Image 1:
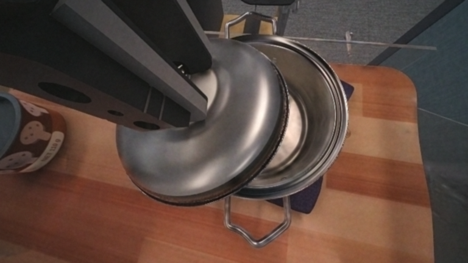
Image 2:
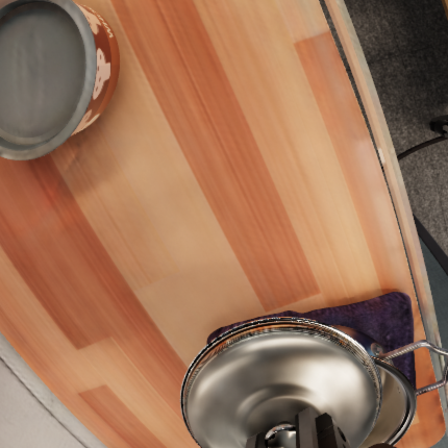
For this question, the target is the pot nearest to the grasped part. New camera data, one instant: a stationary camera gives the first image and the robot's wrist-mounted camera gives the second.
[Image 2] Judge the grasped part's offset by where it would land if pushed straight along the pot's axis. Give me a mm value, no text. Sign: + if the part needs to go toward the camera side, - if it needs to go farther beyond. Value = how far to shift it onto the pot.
-24.8

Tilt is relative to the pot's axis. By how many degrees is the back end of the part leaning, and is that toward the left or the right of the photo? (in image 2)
2.7°, toward the right.

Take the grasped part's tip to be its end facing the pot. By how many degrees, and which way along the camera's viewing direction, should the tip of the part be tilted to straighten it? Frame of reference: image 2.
10.6° toward the camera

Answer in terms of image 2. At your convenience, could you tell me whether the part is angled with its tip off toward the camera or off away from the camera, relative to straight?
Away

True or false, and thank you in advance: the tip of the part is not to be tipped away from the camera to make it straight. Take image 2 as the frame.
True

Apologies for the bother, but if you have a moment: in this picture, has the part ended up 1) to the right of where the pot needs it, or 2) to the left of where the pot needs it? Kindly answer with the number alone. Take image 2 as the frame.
2
